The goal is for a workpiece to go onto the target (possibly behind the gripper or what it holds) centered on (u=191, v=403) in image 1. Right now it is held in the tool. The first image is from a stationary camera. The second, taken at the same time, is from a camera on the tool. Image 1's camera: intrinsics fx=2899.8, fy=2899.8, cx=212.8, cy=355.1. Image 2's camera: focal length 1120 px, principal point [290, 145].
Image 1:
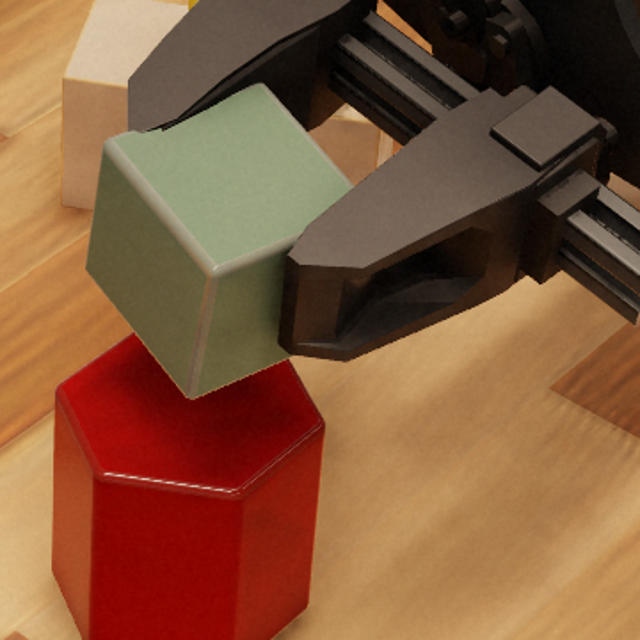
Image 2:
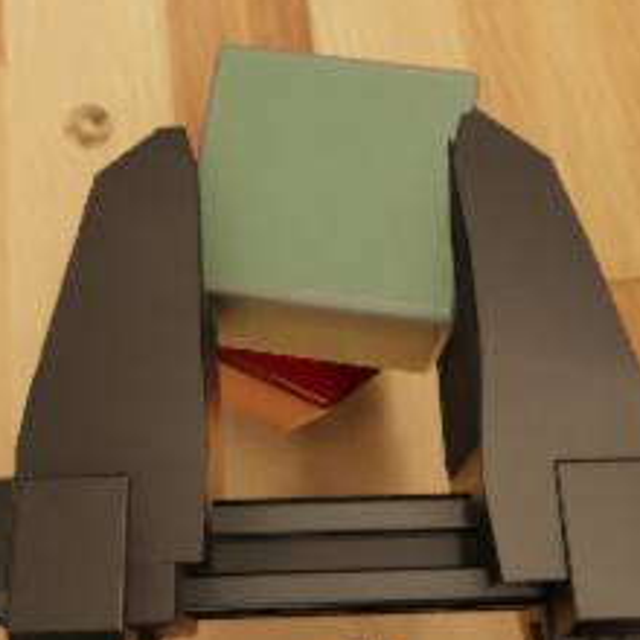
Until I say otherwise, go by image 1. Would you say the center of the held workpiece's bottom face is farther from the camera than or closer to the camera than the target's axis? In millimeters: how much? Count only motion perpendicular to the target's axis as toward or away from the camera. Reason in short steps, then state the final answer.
Image 1: lower end at [213, 303], target at [191, 403]
Image 2: lower end at [330, 250], target at [309, 259]
Let g be the gap along the axis, d the offset away from image 1's camera, and s the offset to the right in image 1
s ≈ 2.5 mm
In image 1 it looks 15.2 mm out along the axis: 0.75 g + 0.66 d = 15.2
In image 2 it looks 1.7 mm across the axis (right is positive): 0.97 d - 0.25 s = 1.7
Solving: g = 18.2 mm, d = 2.4 mm
Answer: Farther, 2.4 mm

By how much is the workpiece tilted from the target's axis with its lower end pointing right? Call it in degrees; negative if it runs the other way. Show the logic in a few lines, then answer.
Lower end at [213, 303]
20 mm back along its center line: [232, 213]
If it were straight, that would be at [218, 198]
The difference has a component of 14.4 px right
At about 6.83 px/mm, that's 14.4 / 6.83 = 2.1 mm
Its tail end leans asin(2.1 / 20) = 6° that way, so its lower end points left
Answer: -6

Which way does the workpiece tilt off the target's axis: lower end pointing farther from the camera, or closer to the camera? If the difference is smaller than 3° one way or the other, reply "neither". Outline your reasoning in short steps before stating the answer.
If it were straight, the workpiece would be seen about 51° from end-on
It's seen about 42° from end-on
Its tail end leans 51 - 42 = 9° closer to the camera, so its lower end points farther from the camera
Answer: Farther

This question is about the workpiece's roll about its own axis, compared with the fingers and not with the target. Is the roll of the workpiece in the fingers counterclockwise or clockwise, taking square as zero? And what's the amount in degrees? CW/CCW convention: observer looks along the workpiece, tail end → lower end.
Clockwise, 10°
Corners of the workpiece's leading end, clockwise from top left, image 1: [80, 270], [236, 208], [346, 337], [187, 405]
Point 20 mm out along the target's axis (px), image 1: [196, 303]
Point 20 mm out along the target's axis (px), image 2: [333, 220]
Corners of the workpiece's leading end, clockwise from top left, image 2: [236, 134], [455, 161], [433, 377], [198, 344]
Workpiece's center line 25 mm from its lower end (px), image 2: [327, 183]
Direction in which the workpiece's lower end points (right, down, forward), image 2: [0.04, 0.38, 0.92]
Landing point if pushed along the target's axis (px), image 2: [308, 282]
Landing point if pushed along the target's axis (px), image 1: [208, 394]
